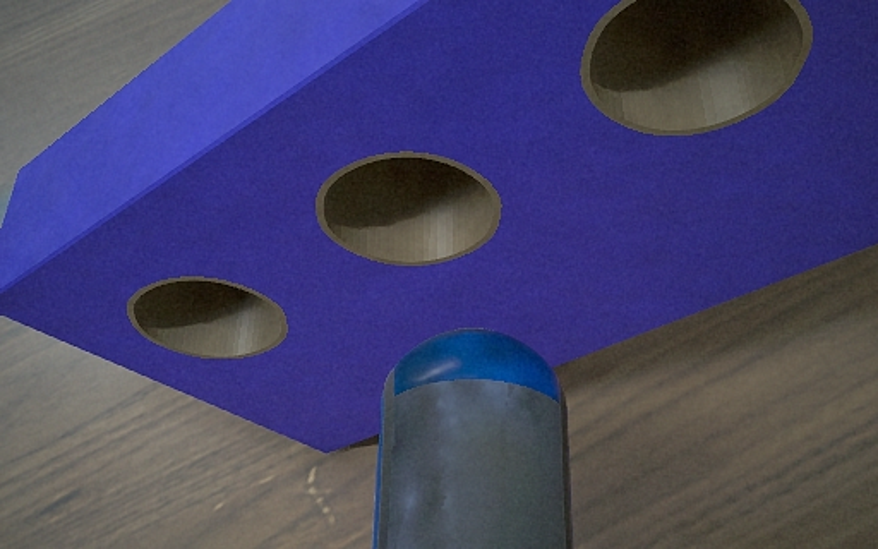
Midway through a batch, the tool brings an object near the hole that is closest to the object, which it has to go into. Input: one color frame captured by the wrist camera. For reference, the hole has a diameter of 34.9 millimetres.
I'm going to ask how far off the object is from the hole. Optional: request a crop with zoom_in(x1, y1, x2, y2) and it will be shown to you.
zoom_in(190, 9, 730, 549)
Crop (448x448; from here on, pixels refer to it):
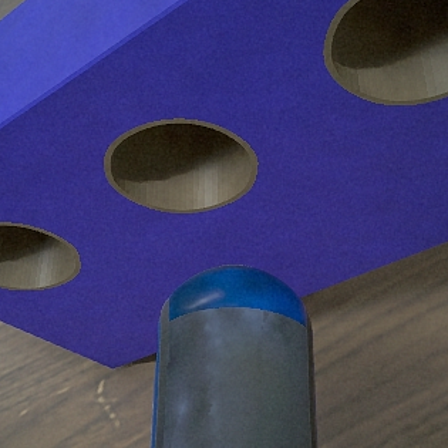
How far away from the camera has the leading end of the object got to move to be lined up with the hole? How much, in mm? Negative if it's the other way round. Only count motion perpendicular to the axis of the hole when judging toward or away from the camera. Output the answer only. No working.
1
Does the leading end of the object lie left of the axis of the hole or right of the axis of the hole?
Right
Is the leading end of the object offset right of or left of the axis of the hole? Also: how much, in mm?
Right, 13 mm
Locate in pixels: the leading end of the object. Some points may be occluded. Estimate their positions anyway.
[234, 278]
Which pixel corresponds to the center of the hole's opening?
[181, 169]
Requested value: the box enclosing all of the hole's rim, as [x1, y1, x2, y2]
[110, 123, 251, 209]
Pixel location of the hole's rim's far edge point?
[182, 209]
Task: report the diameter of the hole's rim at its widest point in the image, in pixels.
141 px
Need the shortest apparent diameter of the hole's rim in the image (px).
86 px
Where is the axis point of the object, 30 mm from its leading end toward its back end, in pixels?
[234, 405]
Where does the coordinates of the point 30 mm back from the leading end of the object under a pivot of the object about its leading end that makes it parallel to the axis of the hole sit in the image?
[235, 404]
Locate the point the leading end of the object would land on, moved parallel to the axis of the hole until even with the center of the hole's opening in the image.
[232, 168]
